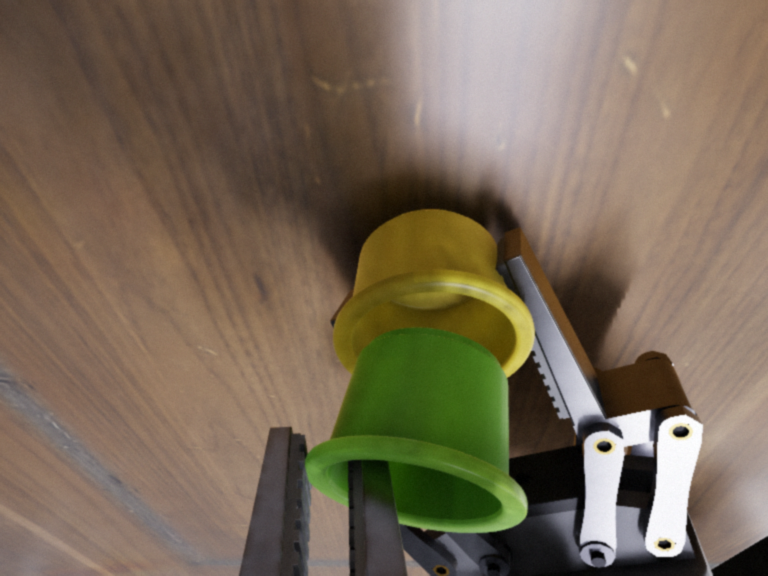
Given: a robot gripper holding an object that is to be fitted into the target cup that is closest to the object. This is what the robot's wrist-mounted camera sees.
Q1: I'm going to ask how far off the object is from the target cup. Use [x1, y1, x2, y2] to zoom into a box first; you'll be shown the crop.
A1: [280, 266, 590, 576]
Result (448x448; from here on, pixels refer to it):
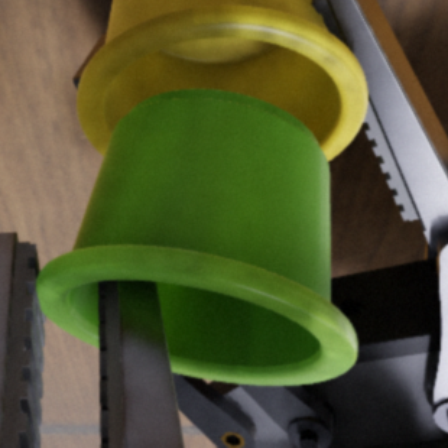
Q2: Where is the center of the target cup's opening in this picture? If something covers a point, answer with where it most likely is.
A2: [220, 118]
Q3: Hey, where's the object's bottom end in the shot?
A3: [220, 145]
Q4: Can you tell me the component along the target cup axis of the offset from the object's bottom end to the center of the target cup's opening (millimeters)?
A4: 6.1 mm
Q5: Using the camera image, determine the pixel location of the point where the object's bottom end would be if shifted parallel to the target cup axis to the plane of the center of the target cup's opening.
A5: [218, 118]
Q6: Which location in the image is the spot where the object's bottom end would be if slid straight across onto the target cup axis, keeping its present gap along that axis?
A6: [221, 145]
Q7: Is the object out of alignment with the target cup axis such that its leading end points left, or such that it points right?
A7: right
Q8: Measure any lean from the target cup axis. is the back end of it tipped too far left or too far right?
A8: left
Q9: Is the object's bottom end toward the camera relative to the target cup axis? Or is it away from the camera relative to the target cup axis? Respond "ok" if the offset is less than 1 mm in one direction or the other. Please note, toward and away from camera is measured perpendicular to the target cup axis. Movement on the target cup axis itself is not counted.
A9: ok
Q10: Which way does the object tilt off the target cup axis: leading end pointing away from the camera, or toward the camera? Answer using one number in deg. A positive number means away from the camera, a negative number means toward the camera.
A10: -2.9
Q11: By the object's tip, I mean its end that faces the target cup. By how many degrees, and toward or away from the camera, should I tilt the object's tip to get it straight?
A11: 2.9 degrees, away from the camera.
